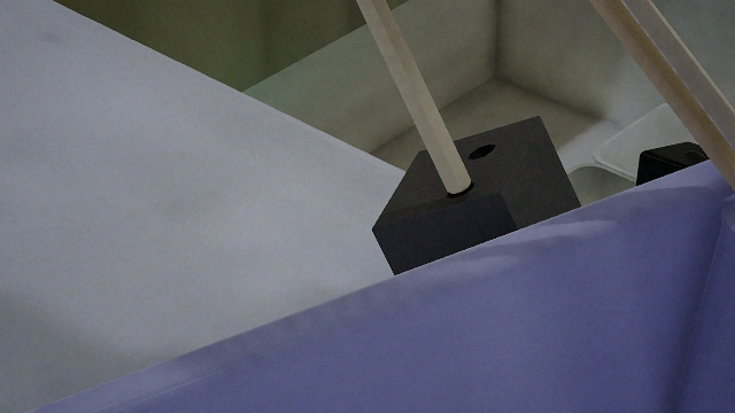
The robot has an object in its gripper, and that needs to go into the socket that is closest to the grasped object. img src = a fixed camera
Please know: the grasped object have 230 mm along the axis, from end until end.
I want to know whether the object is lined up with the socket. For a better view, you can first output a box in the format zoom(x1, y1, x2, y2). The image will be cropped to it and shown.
zoom(410, 80, 560, 230)
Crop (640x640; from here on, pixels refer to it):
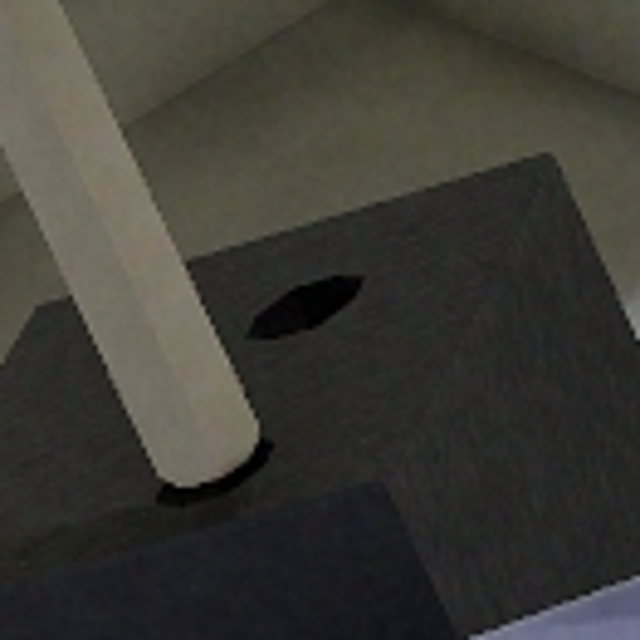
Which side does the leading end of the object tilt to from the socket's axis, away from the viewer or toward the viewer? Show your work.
If it were straight, the object would be seen about 70° from end-on
It's seen about 74° from end-on
Its rear end leans 74 - 70 = 4° away from the viewer, so its leading end points toward the viewer
=> Toward
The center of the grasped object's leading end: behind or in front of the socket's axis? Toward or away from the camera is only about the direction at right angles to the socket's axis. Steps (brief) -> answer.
Leading end at (216, 466), socket at (215, 472)
Gap along the axis ≈ 2.3 mm
Pushed straight in, it lands at (232, 500)
Its miss has a component of 32.1 px toward the viewer
Scale that way ≈ 6.17 px/mm
Offset = 32.1 / 6.17 = 5.2 mm
=> In front
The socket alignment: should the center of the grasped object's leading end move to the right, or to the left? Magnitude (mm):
Left, 0.2 mm
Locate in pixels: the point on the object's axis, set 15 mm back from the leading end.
(106, 234)
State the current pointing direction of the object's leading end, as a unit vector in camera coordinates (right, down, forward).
[0.43, 0.87, 0.26]
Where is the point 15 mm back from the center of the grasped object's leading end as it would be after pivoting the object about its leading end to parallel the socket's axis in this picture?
(108, 240)
